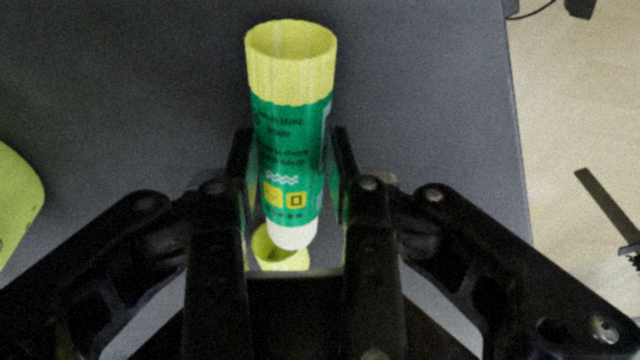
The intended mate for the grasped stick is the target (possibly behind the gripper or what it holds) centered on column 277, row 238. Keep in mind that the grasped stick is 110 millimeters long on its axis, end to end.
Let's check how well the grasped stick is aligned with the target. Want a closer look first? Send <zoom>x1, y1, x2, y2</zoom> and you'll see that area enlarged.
<zoom>190, 130, 410, 350</zoom>
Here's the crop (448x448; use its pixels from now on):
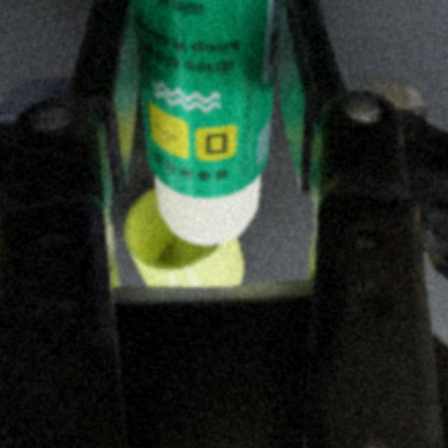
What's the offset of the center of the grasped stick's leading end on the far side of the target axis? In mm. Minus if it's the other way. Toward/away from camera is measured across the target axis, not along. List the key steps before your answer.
Leading end at (208, 207), target at (177, 221)
Gap along the axis ≈ 8.6 mm
Pushed straight in, it lands at (213, 224)
Its miss has a component of 15.0 px toward the camera
Scale that way ≈ 2.91 px/mm
Offset = 15.0 / 2.91 = 5.2 mm
Answer: -5.2
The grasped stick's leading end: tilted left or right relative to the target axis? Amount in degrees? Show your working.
Leading end at (208, 207)
50 mm back along its center line: (207, 77)
If it were straight, that would be at (168, 78)
The difference has a component of 37.5 px right
At about 4.54 px/mm, that's 37.5 / 4.54 = 8.3 mm
Its rear end leans asin(8.3 / 50) = 10° that way, so its leading end points left
Answer: left, 10°
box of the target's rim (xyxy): [129, 182, 224, 264]
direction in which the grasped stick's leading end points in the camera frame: [-0.06, 0.68, 0.73]
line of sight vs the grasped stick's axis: 35°
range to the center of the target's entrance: 20.6 cm
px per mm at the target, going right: 3.6
